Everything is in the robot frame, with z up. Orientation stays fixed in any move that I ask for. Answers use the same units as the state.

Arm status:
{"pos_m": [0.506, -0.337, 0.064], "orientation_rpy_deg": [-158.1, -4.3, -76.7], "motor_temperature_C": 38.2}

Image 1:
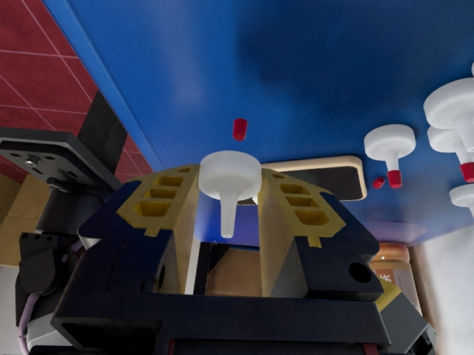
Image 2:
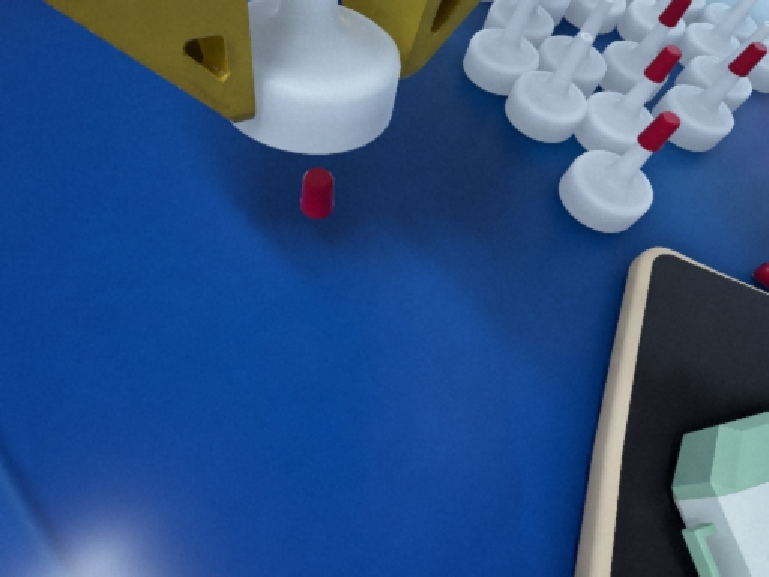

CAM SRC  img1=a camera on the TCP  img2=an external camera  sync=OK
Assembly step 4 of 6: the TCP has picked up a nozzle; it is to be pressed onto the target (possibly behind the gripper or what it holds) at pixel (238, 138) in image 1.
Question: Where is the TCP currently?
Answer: [0.506, -0.337, 0.064]
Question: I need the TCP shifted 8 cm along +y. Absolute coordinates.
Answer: [0.506, -0.257, 0.064]
